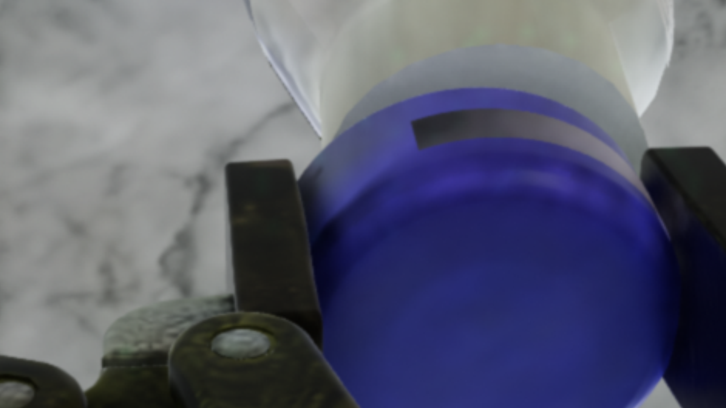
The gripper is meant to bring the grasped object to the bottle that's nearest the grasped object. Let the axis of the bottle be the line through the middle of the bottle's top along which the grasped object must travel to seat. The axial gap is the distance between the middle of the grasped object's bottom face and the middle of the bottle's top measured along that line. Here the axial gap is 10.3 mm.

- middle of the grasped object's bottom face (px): (459,244)
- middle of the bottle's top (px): (485,178)
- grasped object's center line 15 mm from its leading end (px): (484,326)
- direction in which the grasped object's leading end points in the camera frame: [-0.03, -0.47, 0.88]
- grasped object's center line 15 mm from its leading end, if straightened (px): (473,339)
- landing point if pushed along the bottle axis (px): (450,186)
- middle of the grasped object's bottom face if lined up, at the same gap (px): (495,236)
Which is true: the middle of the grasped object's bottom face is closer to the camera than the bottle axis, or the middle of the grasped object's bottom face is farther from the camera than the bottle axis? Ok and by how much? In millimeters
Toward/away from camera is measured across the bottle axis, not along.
0 mm
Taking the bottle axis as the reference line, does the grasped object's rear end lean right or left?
right
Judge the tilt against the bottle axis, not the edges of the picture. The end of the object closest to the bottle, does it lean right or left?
It leans left.
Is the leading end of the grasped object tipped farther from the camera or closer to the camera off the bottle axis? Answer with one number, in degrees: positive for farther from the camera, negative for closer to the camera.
5
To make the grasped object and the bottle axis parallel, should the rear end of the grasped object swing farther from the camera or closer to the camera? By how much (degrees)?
farther, 5 degrees
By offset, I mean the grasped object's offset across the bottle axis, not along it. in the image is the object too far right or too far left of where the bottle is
too far left
